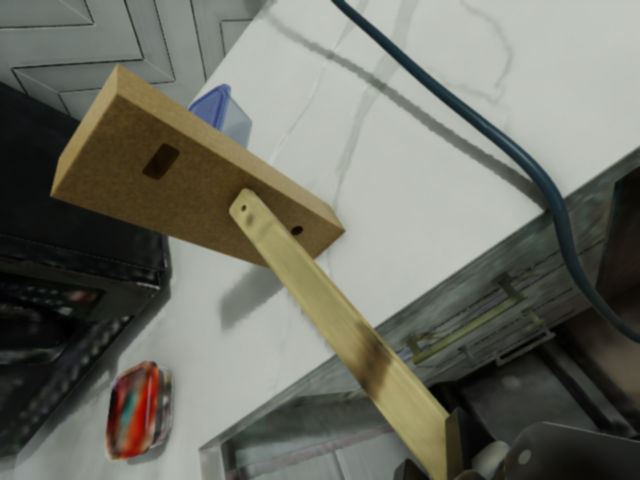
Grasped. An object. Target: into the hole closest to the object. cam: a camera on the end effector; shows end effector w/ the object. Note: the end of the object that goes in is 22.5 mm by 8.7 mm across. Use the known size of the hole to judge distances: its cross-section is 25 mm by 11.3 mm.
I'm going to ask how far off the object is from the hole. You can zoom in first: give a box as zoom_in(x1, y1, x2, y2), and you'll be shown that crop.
zoom_in(160, 180, 330, 350)
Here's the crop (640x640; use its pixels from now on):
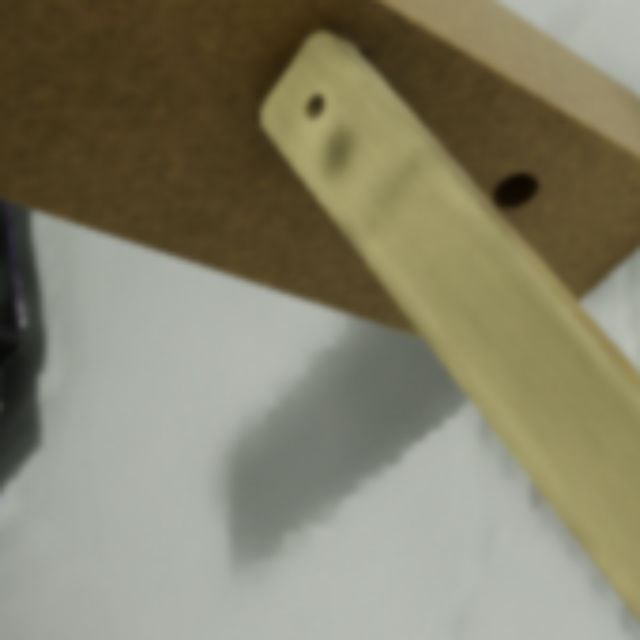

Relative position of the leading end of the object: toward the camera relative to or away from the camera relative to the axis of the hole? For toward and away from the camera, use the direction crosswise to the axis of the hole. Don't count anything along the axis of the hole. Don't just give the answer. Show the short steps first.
Leading end at (300, 75), hole at (310, 87)
Gap along the axis ≈ 2.5 mm
Pushed straight in, it lands at (297, 67)
Its miss has a component of 23.7 px toward the camera
Scale that way ≈ 3.98 px/mm
Offset = 23.7 / 3.98 = 6.0 mm
Answer: toward

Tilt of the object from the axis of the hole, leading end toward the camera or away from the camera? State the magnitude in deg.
3 degrees away

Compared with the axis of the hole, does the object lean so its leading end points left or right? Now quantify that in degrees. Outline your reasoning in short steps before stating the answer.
Leading end at (300, 75)
50 mm back along its center line: (425, 227)
If it were straight, that would be at (368, 263)
The difference has a component of 65.6 px right
At about 6.11 px/mm, that's 65.6 / 6.11 = 10.7 mm
Its tail end leans asin(10.7 / 50) = 12° that way, so its leading end points left
Answer: 12 degrees left
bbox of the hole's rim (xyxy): [253, 35, 365, 136]
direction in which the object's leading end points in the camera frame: [-0.57, -0.58, 0.59]
